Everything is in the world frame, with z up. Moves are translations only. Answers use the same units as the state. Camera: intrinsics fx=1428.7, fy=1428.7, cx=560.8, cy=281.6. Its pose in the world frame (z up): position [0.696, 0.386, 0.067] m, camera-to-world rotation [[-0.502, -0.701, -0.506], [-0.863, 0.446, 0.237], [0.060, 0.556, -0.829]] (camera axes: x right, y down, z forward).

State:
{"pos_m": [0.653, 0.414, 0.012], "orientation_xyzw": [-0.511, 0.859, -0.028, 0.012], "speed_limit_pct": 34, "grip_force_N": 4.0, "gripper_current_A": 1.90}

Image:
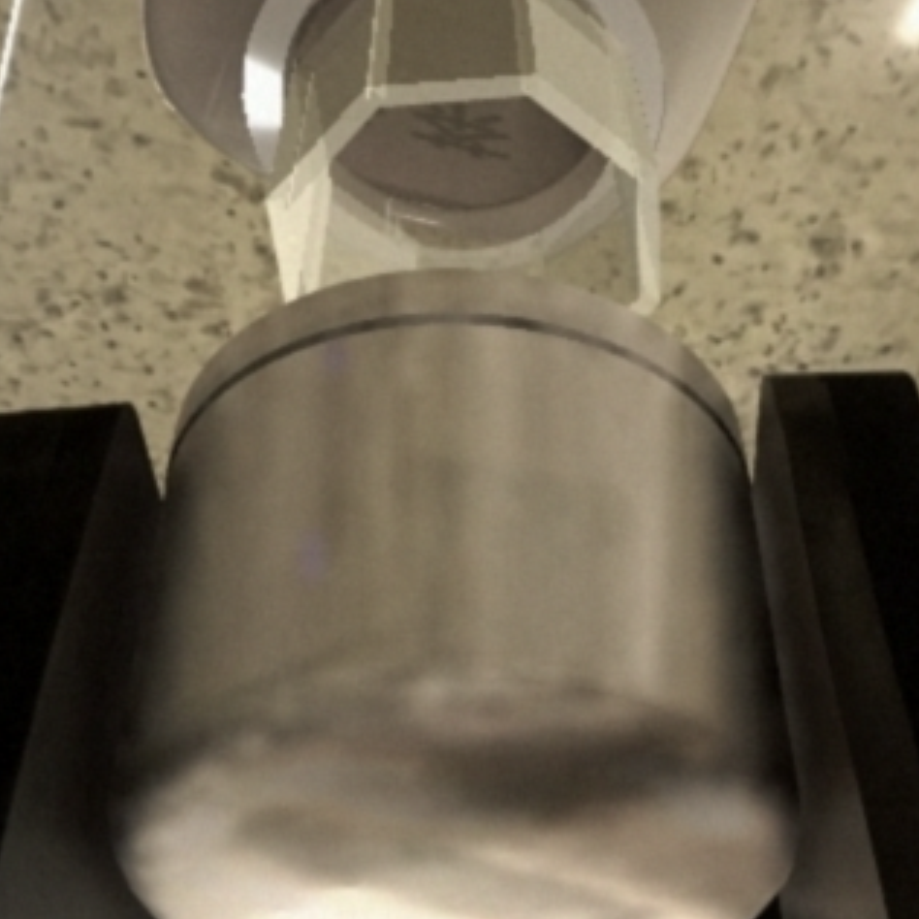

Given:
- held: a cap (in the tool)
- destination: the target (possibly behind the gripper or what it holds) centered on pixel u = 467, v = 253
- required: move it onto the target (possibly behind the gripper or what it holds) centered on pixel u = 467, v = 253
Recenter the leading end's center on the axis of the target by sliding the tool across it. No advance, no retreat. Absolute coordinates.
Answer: [0.655, 0.412, 0.012]
